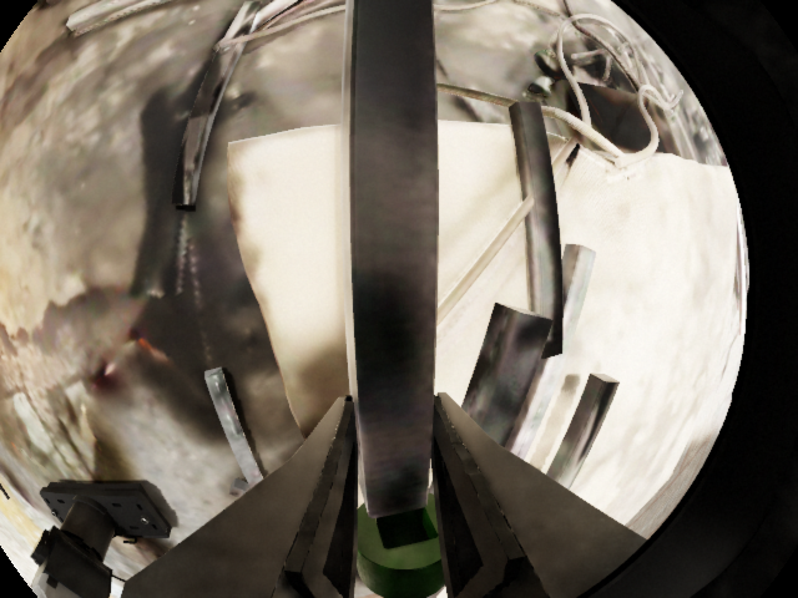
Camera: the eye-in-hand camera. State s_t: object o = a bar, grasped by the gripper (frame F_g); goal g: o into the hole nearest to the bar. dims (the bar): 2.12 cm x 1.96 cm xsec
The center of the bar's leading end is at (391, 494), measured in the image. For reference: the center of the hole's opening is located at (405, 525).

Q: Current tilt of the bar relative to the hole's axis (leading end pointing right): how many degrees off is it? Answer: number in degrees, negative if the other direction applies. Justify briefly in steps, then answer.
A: Leading end at (391, 494)
50 mm back along its center line: (388, 378)
If it were straight, that would be at (387, 377)
The difference has a component of 1.3 px right
At about 3.45 px/mm, that's 1.3 / 3.45 = 0.4 mm
Its tail end leans asin(0.4 / 50) = 0° that way
Answer: 0
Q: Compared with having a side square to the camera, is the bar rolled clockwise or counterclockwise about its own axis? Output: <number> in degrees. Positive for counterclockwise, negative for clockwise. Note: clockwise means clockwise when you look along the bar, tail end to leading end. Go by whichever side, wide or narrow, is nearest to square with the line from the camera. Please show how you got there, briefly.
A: Across its leading end, its midline runs from (363, 499) to (419, 488)
Square to the camera, that would run from (363, 494) to (420, 493)
So it's rolled about 14° counterclockwise
Answer: 14
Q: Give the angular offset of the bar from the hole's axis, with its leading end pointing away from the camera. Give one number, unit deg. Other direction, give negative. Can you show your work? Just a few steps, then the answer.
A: If it were straight, the bar would be seen about 42° from end-on
It's seen about 41° from end-on
Its tail end leans 42 - 41 = 1° towards the camera, so its leading end points away from the camera
Answer: 1
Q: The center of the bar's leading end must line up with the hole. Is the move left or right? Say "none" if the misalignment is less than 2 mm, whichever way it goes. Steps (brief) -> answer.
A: Leading end at (391, 494), hole at (405, 525)
Gap along the axis ≈ 20.9 mm
Pushed straight in, it lands at (393, 526)
Its miss has a component of 11.8 px left
Scale that way ≈ 2.47 px/mm
Offset = 11.8 / 2.47 = 4.8 mm
Answer: right
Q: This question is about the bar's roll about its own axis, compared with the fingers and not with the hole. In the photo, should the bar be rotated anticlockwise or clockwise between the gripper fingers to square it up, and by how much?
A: It should be rotated 14° clockwise between the fingers.
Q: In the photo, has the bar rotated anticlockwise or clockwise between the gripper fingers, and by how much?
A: It has rotated 14° anticlockwise between the fingers.
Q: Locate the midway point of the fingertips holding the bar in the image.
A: (392, 410)
